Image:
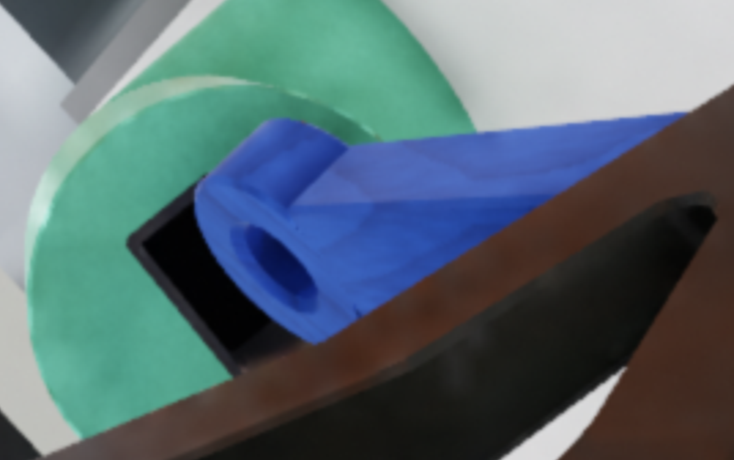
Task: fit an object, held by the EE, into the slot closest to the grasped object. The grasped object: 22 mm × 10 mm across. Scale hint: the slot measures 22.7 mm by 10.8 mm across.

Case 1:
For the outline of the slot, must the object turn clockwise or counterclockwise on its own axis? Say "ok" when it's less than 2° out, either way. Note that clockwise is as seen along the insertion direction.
ok
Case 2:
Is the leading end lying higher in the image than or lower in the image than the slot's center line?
higher
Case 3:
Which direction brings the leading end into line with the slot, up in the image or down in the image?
down
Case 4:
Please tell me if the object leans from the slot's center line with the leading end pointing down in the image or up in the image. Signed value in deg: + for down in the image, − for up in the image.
+7
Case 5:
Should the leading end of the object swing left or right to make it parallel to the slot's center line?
right
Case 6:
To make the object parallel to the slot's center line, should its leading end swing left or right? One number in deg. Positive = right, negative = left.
+22
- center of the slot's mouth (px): x=241, y=298
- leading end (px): x=252, y=235
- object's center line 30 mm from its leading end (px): x=423, y=233
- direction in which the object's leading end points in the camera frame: [-0.48, 0.06, 0.87]
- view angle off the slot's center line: 12°
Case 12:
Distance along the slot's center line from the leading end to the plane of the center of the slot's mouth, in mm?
Can't tell exactly when looking along the axis: roughly 0 to 13 mm. A look from the side would settle it.
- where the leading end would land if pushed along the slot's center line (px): x=246, y=231
